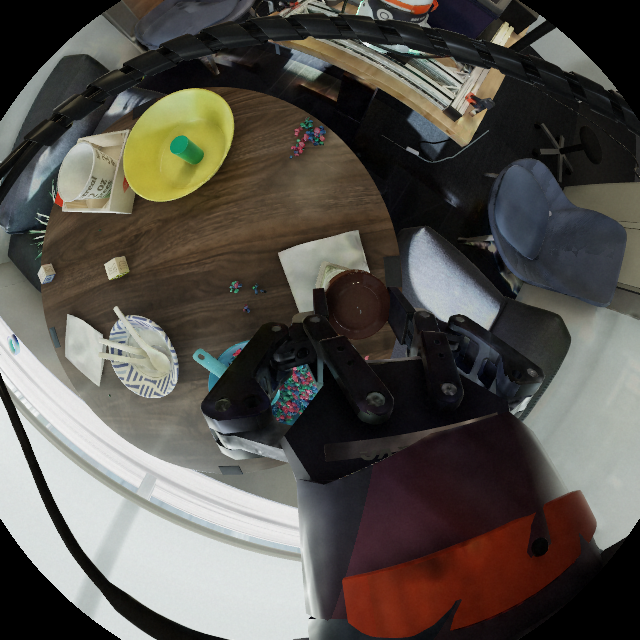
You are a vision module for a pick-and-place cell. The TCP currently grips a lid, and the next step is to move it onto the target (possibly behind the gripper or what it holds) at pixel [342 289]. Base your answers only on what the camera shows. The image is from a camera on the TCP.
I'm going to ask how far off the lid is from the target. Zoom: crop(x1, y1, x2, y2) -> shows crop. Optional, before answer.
crop(310, 230, 430, 350)
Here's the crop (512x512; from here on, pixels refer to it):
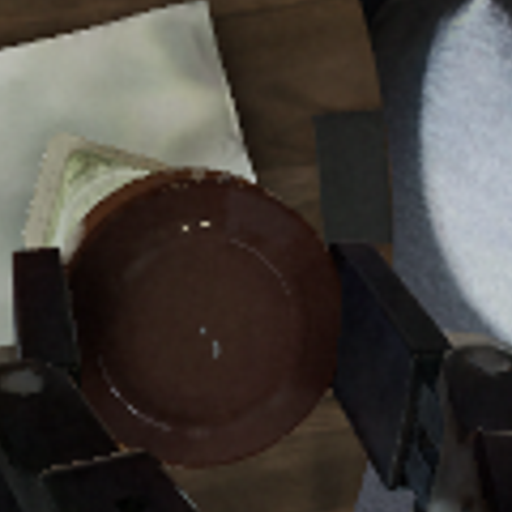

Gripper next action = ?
Shift the lid 7.1 mm right and 8.7 mm toward the bottom of the picture. Then slide it straight on.

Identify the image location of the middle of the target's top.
(136, 252)

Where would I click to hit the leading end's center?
(189, 309)

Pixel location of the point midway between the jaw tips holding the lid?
(188, 301)

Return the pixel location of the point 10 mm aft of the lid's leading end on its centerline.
(200, 326)

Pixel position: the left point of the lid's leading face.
(46, 310)

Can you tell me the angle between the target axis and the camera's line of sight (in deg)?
12°

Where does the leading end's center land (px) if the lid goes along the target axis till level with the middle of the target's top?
(109, 218)

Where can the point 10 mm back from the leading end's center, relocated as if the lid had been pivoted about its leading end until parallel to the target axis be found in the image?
(202, 324)
